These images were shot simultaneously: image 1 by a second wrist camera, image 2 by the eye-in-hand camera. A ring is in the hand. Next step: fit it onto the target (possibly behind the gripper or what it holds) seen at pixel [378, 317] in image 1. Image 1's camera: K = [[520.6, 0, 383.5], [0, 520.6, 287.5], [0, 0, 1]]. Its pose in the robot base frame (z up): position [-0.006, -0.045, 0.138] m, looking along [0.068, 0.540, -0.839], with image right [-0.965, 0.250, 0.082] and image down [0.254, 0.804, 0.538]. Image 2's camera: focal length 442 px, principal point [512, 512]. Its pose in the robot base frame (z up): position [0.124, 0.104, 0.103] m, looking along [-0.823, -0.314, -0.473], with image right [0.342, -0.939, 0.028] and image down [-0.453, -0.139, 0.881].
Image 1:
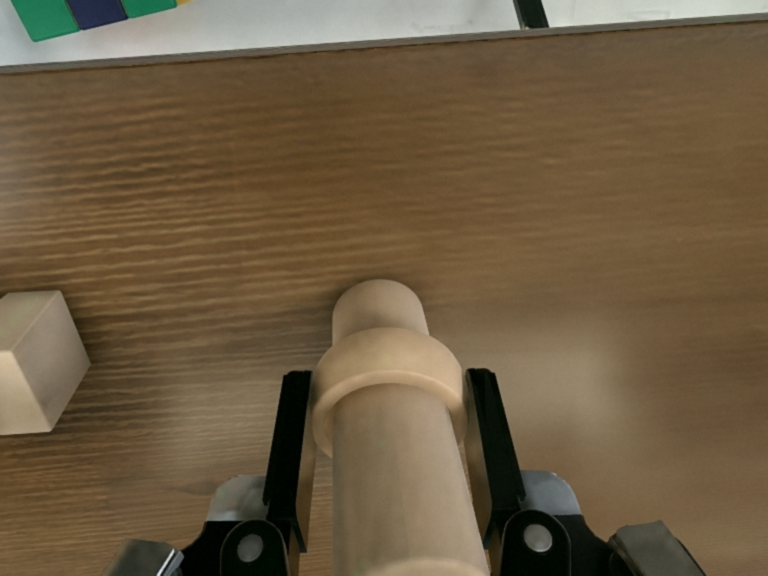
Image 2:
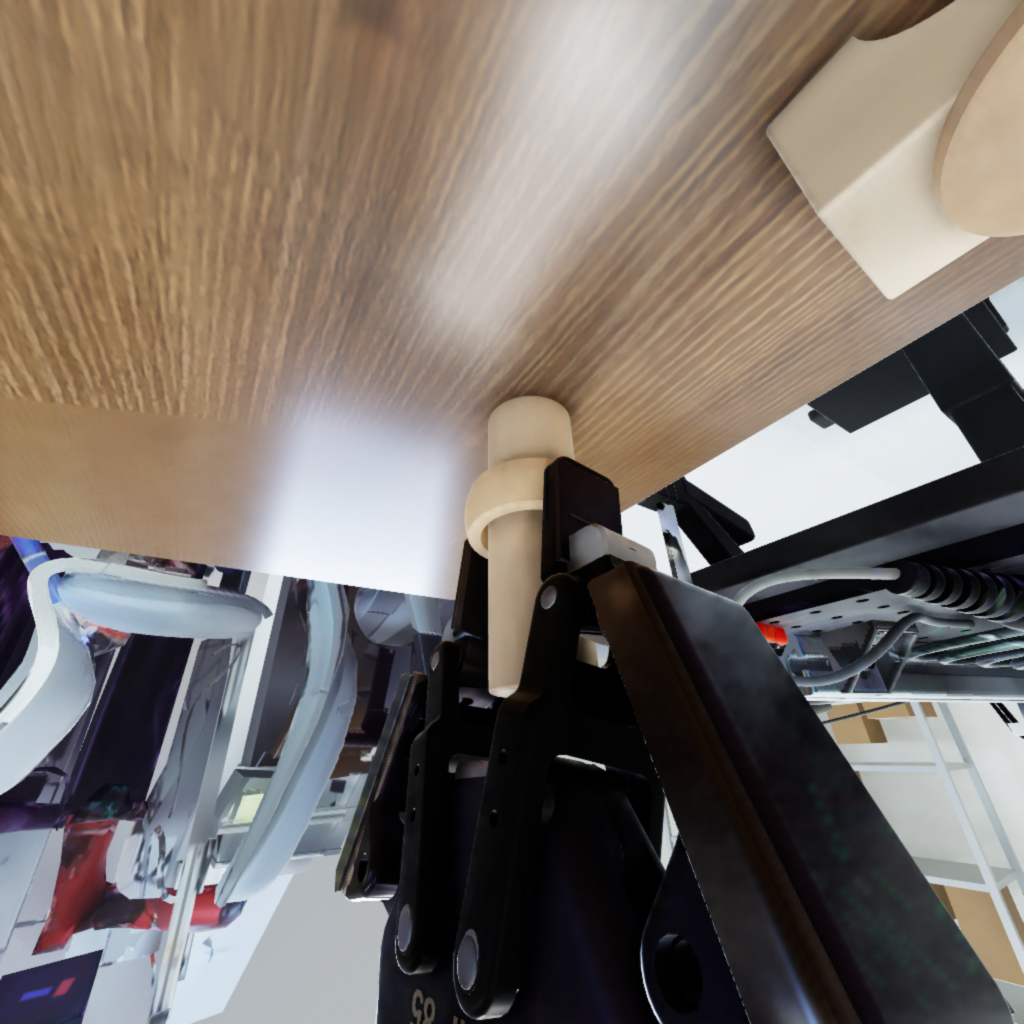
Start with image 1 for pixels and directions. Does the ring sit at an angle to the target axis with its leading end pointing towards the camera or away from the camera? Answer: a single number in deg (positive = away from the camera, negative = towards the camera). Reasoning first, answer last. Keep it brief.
Leading end at [387, 381]
10 mm back along its center line: [388, 409]
If it were straight, that would be at [391, 407]
The difference has a component of 1.7 px away from the camera
At about 2.73 px/mm, that's 1.7 / 2.73 = 0.6 mm
Its tail end leans asin(0.6 / 10) = 3° that way, so its leading end points towards the camera
So: -3
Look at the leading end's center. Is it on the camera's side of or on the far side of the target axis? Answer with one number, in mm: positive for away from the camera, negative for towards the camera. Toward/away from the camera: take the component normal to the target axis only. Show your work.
Image 1: leading end at [387, 381], target at [378, 317]
Image 2: leading end at [531, 496], target at [528, 425]
Let g be the gap along the axis, d the offset away from image 1's camera, and s the offset to the right in image 1
s ≈ 0.5 mm
In image 1 it looks 17.7 mm out along the axis: 0.59 g + 0.81 d = 17.7
In image 2 it looks 23.0 mm out along the axis: 0.77 g - 0.34 d + 0.53 s = 23.0
Solving: g = 29.6 mm, d = 0.3 mm
So: 0.3
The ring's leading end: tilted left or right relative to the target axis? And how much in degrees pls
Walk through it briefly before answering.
Leading end at [387, 381]
10 mm back along its center line: [388, 409]
If it were straight, that would be at [391, 407]
The difference has a component of 2.8 px left
At about 3.83 px/mm, that's 2.8 / 3.83 = 0.7 mm
Its tail end leans asin(0.7 / 10) = 4° that way, so its leading end points right
So: right, 4 deg
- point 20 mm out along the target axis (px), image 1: [383, 358]
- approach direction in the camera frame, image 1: [-0.08, -0.54, 0.84]
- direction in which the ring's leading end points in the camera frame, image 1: [-0.02, -0.60, 0.80]
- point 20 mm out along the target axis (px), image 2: [531, 472]
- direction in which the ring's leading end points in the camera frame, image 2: [-0.01, -0.83, 0.55]
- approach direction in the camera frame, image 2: [-0.03, -0.88, 0.47]
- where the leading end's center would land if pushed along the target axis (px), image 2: [527, 425]
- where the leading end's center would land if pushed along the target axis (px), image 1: [379, 318]
